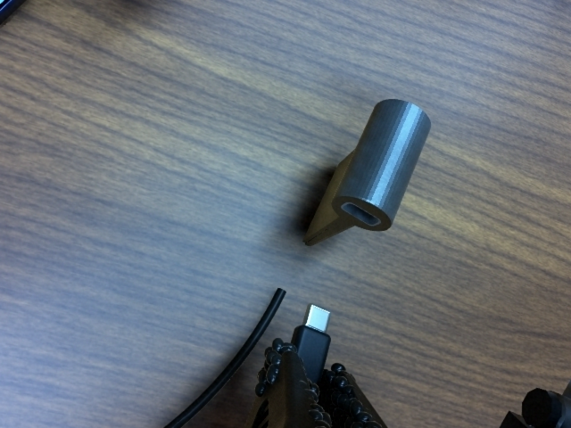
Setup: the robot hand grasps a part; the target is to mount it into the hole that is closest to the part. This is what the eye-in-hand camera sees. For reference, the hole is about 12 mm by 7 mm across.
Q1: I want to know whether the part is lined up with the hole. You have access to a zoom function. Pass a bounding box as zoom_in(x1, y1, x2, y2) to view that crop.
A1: zoom_in(160, 138, 450, 428)
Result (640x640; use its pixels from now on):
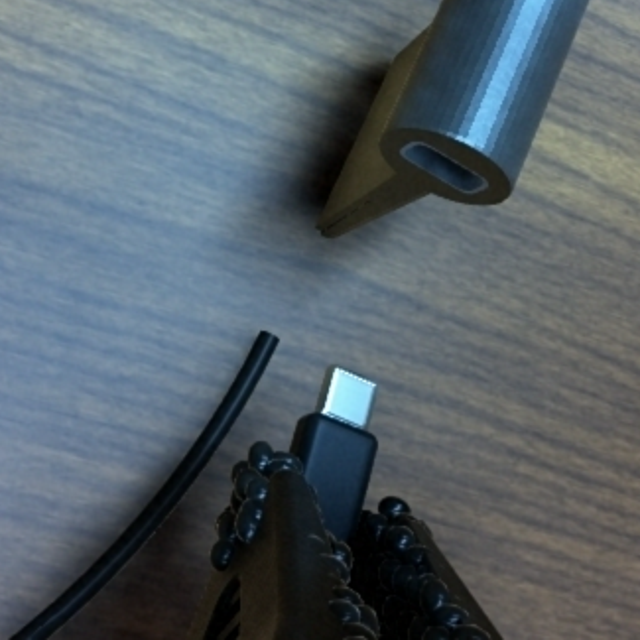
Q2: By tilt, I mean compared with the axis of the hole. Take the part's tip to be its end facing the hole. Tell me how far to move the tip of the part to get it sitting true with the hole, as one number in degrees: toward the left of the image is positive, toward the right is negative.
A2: -8°
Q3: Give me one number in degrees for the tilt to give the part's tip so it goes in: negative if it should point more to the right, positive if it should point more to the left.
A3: -8°
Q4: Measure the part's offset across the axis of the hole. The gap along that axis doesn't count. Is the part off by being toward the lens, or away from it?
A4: Away from the lens, 1.8 mm.
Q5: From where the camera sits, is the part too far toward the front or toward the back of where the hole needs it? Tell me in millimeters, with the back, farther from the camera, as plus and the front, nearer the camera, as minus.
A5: +1.8 mm
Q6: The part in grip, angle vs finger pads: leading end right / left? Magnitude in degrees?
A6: 0°
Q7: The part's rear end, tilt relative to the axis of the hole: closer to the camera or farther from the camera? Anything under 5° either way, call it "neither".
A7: neither
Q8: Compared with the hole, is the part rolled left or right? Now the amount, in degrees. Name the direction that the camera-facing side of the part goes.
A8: right, 2°
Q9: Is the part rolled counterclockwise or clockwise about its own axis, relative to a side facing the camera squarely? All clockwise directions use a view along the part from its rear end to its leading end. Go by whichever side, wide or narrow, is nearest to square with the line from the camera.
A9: clockwise
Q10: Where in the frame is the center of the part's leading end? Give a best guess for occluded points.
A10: (354, 372)
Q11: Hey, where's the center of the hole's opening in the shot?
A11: (443, 168)
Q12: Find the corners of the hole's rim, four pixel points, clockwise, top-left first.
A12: (400, 154), (420, 141), (488, 182), (466, 193)
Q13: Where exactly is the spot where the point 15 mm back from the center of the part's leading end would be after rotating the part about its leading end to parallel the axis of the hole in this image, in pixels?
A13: (311, 471)
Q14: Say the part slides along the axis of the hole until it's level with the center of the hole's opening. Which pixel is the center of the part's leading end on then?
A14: (440, 172)
